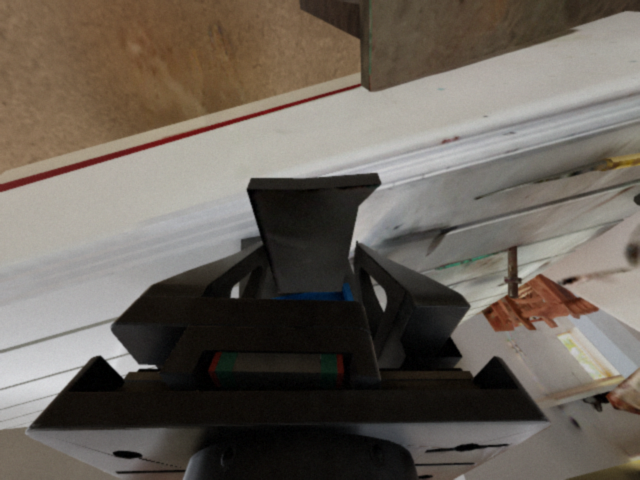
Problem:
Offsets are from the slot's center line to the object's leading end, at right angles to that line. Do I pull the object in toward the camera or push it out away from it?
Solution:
Pull it in toward the camera, 11 mm.

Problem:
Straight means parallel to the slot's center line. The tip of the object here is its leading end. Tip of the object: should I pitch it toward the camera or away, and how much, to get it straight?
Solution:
Away, 4°

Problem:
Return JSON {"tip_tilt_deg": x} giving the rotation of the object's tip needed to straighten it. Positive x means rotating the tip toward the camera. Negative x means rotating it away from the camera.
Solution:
{"tip_tilt_deg": -4}

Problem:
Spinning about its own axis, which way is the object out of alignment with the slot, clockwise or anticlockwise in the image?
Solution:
It's out clockwise.

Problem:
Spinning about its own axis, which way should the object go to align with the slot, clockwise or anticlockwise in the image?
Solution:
It should go anticlockwise.

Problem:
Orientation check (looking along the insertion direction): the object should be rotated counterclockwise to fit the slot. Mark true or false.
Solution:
True
